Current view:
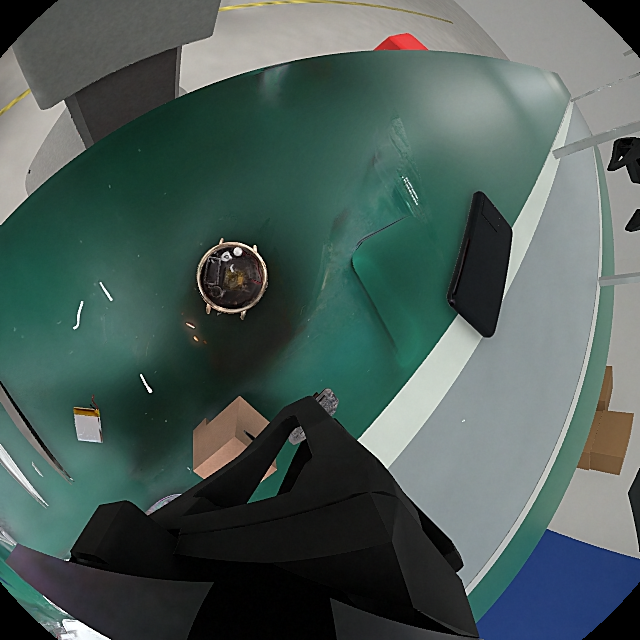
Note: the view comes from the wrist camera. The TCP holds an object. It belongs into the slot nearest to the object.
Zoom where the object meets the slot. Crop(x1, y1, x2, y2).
crop(200, 410, 380, 590)
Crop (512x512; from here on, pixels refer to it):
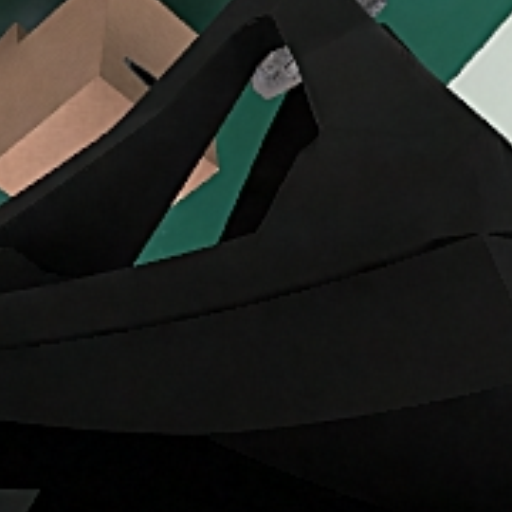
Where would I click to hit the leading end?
(256, 91)
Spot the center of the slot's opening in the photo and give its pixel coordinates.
(163, 91)
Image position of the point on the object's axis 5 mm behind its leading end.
(278, 67)
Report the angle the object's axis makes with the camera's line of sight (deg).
82
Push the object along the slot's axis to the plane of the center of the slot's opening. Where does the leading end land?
(181, 151)
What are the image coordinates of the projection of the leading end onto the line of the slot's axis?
(232, 34)
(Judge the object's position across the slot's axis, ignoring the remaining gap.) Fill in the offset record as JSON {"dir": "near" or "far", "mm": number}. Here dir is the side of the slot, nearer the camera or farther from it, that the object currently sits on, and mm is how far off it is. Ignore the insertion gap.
{"dir": "near", "mm": 10.1}
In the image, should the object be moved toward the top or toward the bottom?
Top
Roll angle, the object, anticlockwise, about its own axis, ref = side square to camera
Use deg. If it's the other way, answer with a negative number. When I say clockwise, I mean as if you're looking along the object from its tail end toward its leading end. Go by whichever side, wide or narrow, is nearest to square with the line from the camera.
+30
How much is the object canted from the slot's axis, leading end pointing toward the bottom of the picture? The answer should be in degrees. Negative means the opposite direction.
+7
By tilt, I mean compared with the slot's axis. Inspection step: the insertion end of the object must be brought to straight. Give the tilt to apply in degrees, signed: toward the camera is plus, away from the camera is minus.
-11°
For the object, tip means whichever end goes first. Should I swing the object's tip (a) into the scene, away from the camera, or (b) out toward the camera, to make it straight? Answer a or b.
a
